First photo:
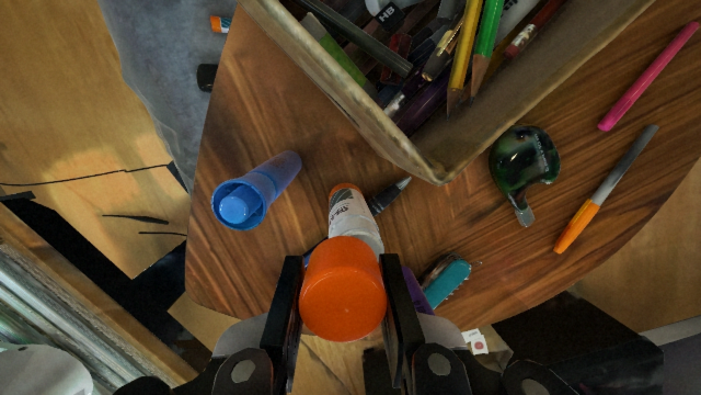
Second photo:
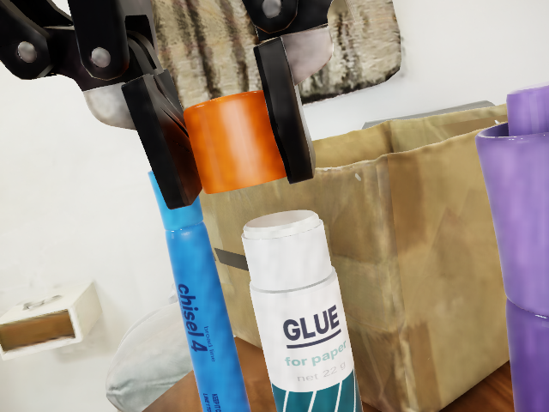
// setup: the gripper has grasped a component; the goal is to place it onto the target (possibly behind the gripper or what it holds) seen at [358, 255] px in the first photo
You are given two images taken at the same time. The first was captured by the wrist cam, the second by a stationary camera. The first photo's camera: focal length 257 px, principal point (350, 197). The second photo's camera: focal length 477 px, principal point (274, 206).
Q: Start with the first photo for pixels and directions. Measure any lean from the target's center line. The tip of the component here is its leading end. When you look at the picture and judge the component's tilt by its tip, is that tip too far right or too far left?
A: The tip is too far right.

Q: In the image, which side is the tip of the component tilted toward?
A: Right

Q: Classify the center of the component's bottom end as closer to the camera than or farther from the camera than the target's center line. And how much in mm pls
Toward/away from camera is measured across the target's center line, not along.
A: 2.6 mm closer

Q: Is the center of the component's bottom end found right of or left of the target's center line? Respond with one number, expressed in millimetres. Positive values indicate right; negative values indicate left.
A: -6.9

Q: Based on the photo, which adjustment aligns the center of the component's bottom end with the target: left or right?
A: right

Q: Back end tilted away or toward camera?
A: toward

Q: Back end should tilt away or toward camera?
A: away
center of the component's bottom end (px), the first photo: (343, 267)
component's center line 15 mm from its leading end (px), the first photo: (344, 288)
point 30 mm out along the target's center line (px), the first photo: (368, 298)
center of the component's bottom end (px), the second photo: (249, 183)
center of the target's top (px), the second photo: (279, 218)
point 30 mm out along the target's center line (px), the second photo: (259, 117)
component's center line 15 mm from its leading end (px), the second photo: (237, 134)
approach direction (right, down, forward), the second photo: [0.19, 0.97, 0.16]
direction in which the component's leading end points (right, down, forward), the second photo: [0.22, 0.97, 0.13]
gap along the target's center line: 11.7 mm
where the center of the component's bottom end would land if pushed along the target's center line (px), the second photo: (256, 220)
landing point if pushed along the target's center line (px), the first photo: (341, 253)
